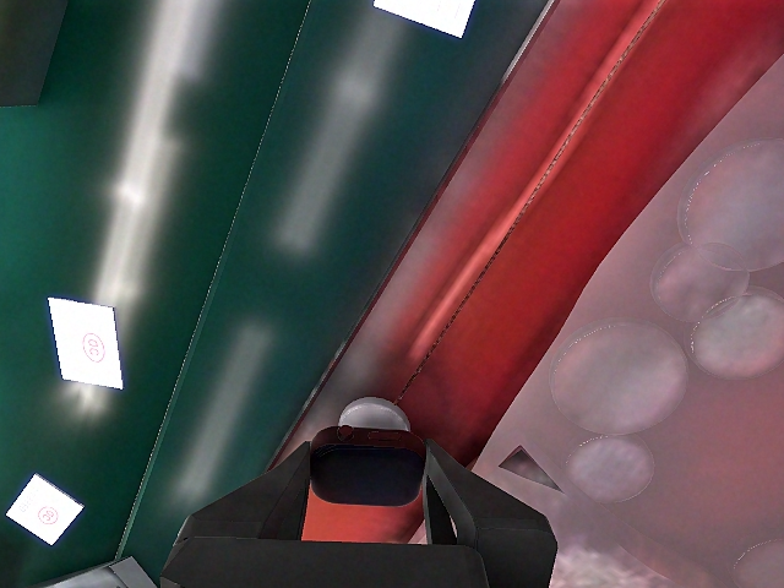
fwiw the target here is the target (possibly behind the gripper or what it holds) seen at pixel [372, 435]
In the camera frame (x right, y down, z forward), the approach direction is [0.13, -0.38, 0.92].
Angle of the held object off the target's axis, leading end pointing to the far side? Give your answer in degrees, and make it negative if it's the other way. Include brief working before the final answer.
If it were straight, the held object would be seen about 41° from end-on
It's seen about 54° from end-on
Its tail end leans 54 - 41 = 13° to the far side, so its leading end points to the near side
So: -13

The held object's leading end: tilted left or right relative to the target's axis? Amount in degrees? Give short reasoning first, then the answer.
Leading end at (368, 454)
10 mm back along its center line: (366, 476)
If it were straight, that would be at (363, 471)
The difference has a component of 4.4 px right
At about 2.66 px/mm, that's 4.4 / 2.66 = 1.7 mm
Its tail end leans asin(1.7 / 10) = 10° that way, so its leading end points left
So: 10° left

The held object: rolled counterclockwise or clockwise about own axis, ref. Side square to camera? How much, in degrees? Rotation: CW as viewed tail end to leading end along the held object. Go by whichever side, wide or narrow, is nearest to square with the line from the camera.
0°
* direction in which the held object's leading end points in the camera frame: [0.02, -0.60, 0.80]
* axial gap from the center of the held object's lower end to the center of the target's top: 9.4 mm
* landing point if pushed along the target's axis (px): (372, 438)
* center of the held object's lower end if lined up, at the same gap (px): (368, 450)
